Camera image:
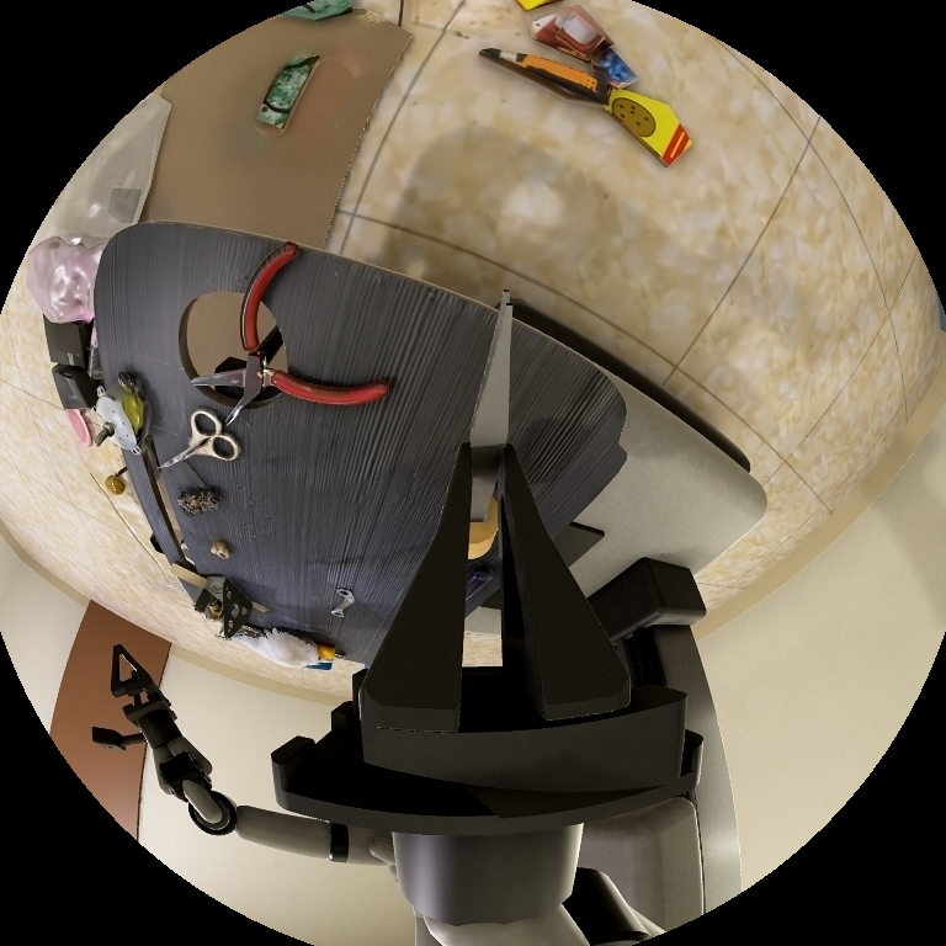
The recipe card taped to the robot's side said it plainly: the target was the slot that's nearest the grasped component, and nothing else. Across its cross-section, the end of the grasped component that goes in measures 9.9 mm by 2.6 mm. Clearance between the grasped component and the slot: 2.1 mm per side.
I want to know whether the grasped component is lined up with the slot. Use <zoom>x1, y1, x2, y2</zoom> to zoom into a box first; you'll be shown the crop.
<zoom>410, 440, 540, 570</zoom>
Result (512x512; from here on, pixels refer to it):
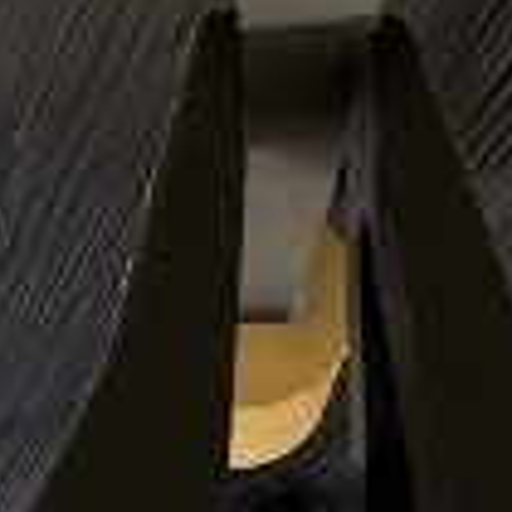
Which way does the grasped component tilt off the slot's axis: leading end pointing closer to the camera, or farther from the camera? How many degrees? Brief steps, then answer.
Leading end at (263, 296)
50 mm back along its center line: (292, 96)
If it were straight, that would be at (282, 136)
The difference has a component of 41.2 px farther from the camera
At about 10.76 px/mm, that's 41.2 / 10.76 = 3.8 mm
Its rear end leans asin(3.8 / 50) = 4° that way, so its leading end points closer to the camera
Answer: Closer, 4°
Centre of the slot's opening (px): (240, 296)
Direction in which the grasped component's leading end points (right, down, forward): [-0.04, 0.46, 0.89]
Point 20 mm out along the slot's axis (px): (243, 244)
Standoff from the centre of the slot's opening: 0.5 mm
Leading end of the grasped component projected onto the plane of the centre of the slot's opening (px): (263, 298)
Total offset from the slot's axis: 2.8 mm
